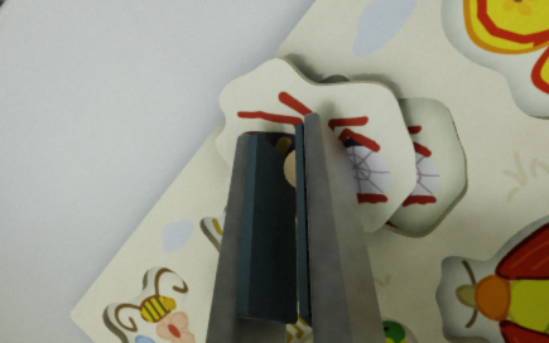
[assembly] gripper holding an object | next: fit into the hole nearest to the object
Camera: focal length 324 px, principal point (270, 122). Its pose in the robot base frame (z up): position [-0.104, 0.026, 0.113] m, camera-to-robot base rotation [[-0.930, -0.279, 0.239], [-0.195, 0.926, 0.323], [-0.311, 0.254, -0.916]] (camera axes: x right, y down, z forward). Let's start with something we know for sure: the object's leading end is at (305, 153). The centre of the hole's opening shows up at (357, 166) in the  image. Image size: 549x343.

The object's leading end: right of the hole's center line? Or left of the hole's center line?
Left

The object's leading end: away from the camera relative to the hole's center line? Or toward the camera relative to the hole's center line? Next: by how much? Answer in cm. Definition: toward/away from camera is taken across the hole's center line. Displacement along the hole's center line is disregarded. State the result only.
0.1 cm toward

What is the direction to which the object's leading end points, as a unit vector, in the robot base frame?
[-0.02, -0.07, -1.00]

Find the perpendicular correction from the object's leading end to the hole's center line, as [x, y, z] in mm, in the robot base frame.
[-17.2, 2.4, 0.0]

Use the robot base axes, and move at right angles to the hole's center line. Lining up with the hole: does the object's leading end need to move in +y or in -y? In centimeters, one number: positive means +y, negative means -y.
0.2

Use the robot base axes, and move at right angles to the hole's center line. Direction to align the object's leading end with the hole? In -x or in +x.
-x

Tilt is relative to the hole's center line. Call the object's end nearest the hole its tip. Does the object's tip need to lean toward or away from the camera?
It needs to lean away from the camera.

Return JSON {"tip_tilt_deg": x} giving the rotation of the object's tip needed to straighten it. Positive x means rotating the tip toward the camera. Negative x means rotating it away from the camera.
{"tip_tilt_deg": -4}
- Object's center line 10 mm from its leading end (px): (296, 166)
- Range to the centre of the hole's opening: 11.5 cm
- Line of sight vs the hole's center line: 22°
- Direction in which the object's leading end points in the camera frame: [0.35, -0.31, 0.89]
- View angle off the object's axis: 28°
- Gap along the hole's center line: 0.9 cm
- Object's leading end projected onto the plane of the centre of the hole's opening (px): (310, 144)
